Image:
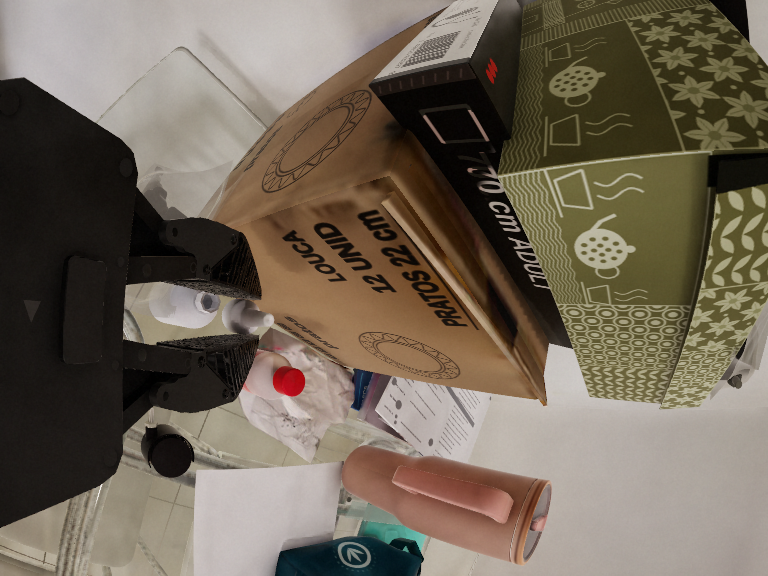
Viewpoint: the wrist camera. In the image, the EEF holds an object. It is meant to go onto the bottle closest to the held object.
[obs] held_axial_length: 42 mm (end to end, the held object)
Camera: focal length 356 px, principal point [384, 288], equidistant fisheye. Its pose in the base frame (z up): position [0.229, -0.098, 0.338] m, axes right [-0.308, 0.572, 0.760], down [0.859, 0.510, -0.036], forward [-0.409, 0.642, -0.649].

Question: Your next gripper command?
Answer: Tilt the object's back end 4.5° farther from the camera, pivoting on its leading end. Move the object 8.2 mm up in the image and 2.7 mm closer to the camera. Then slide it straight on.

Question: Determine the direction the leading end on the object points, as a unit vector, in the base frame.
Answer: [-0.05, 0.06, -1.00]

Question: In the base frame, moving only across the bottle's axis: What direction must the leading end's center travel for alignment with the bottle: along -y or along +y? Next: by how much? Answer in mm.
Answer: -y, 6.2 mm

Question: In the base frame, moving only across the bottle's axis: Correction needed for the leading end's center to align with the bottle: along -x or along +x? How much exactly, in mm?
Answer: -x, 6.0 mm

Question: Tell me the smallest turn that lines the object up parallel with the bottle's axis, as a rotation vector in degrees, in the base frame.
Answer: [-4, -3, 0]
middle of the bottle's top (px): [210, 301]
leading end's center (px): [236, 316]
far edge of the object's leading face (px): [252, 316]
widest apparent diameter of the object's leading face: 34 px
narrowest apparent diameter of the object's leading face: 31 px
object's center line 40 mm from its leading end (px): [267, 319]
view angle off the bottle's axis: 21.6°
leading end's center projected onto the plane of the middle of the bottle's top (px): [214, 314]
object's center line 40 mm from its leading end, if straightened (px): [273, 318]
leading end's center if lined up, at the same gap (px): [233, 301]
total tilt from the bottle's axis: 4.6°
